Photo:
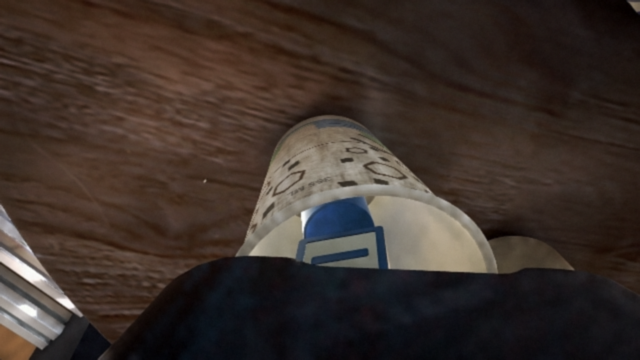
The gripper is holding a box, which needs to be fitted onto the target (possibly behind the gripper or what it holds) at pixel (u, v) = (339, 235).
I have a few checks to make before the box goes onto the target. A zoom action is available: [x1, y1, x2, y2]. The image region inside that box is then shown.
[230, 140, 440, 350]
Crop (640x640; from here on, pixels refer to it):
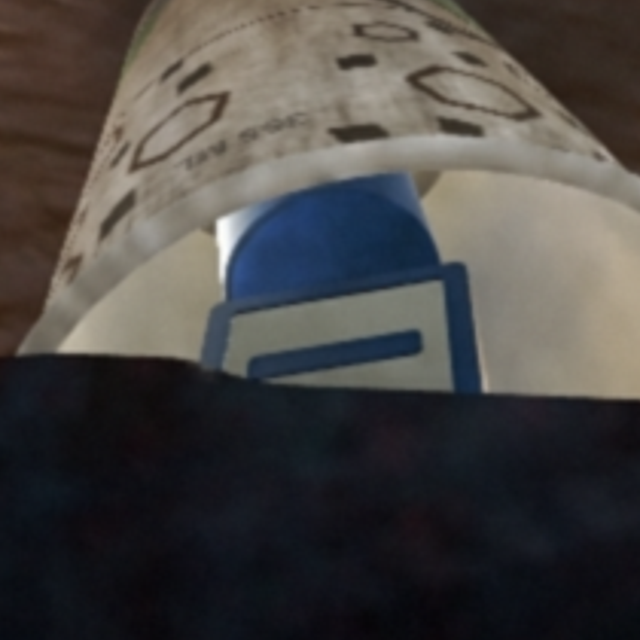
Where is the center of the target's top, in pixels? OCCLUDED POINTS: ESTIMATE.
(333,291)
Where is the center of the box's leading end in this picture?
(360,391)
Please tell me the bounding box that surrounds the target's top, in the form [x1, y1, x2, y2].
[223, 192, 443, 382]
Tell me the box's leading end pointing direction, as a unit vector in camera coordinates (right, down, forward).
[0.02, -0.44, 0.90]
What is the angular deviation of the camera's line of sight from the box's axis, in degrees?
36.8
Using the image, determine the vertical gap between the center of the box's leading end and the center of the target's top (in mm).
25
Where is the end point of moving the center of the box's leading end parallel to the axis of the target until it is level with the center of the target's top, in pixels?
(334,278)
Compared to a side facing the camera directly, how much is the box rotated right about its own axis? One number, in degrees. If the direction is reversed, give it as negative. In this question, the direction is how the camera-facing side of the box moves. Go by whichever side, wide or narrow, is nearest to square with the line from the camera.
-7.2
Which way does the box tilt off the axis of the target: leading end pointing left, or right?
right
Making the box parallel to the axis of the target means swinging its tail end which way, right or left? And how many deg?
5.9° right
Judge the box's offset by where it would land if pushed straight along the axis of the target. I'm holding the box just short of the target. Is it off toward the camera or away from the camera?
It's off toward the camera.
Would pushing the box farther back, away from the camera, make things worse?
No
